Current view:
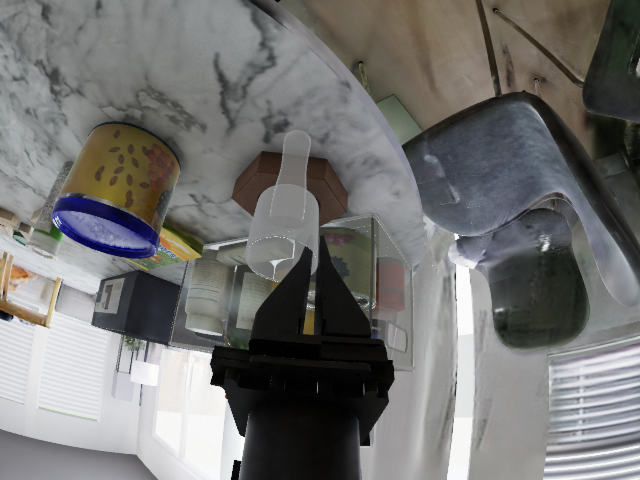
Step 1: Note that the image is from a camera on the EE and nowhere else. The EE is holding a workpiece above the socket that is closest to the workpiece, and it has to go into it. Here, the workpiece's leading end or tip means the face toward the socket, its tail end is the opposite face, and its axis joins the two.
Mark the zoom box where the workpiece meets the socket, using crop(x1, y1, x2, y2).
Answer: crop(200, 130, 380, 310)
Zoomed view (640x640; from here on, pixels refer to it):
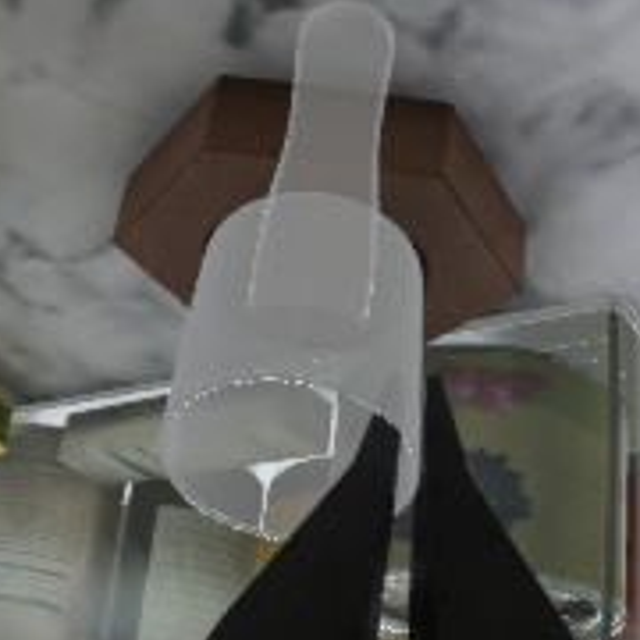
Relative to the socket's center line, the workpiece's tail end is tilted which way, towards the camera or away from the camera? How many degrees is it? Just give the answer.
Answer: 16 deg towards
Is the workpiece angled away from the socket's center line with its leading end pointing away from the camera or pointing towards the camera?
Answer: Away
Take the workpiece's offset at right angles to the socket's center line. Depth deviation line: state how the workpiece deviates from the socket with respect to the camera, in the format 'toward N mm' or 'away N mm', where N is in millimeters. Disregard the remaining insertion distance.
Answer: toward 13 mm
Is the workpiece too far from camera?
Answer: No
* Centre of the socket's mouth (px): (315, 268)
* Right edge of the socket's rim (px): (430, 285)
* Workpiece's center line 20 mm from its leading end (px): (302, 346)
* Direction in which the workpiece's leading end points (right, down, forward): [0.03, -0.76, 0.64]
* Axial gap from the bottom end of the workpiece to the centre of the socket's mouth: 8 mm
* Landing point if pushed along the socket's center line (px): (318, 236)
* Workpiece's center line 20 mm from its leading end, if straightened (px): (300, 361)
